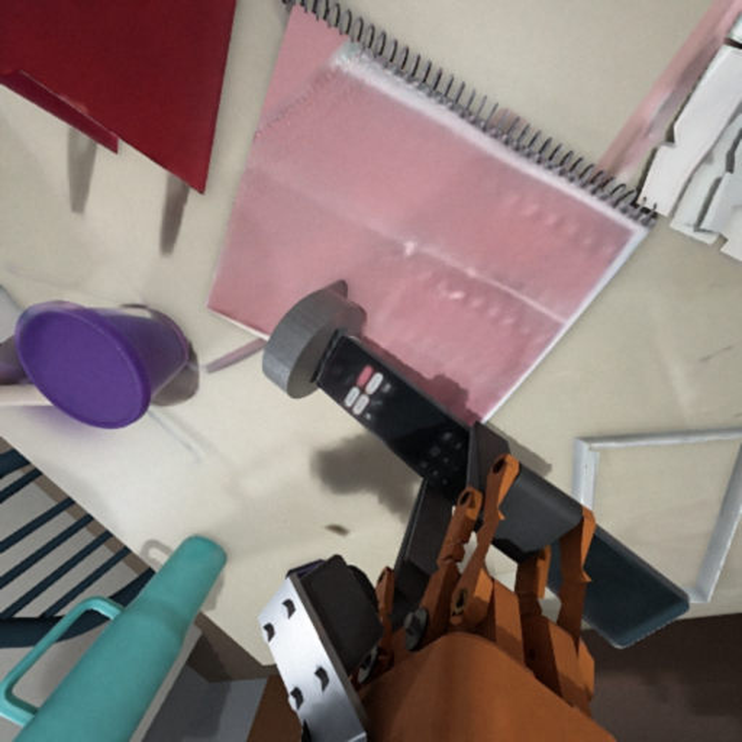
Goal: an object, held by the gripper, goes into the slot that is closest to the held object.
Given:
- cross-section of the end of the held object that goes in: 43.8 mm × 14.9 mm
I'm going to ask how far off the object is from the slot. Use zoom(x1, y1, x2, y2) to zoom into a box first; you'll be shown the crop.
zoom(280, 260, 540, 520)
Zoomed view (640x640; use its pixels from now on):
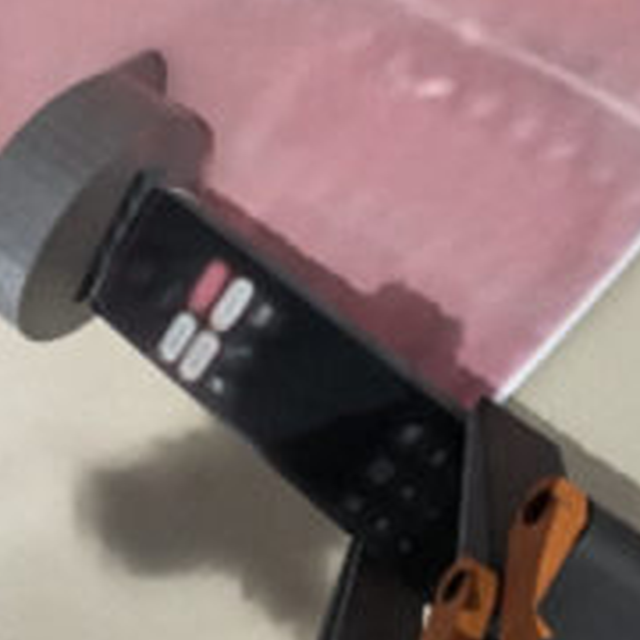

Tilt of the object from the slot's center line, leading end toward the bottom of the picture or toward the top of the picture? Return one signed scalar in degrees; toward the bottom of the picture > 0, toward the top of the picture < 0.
-2

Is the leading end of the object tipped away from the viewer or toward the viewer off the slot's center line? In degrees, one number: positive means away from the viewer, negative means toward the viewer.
3

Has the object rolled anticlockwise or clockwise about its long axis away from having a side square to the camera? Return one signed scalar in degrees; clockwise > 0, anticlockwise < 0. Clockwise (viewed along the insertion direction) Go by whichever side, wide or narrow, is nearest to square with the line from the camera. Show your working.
Across its leading end, its midline runs from (98, 297) to (162, 184)
Square to the camera, that would run from (84, 296) to (174, 189)
So it's rolled about 25° anticlockwise
So: -25

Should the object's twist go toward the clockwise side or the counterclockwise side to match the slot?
counterclockwise

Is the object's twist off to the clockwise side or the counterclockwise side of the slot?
clockwise
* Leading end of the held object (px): (129, 242)
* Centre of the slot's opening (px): (119, 235)
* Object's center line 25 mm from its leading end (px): (192, 295)
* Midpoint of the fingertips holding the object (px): (447, 498)
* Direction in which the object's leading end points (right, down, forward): [-0.75, -0.60, 0.27]
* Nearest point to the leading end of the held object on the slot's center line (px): (129, 243)
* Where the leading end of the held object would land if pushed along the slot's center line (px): (119, 235)
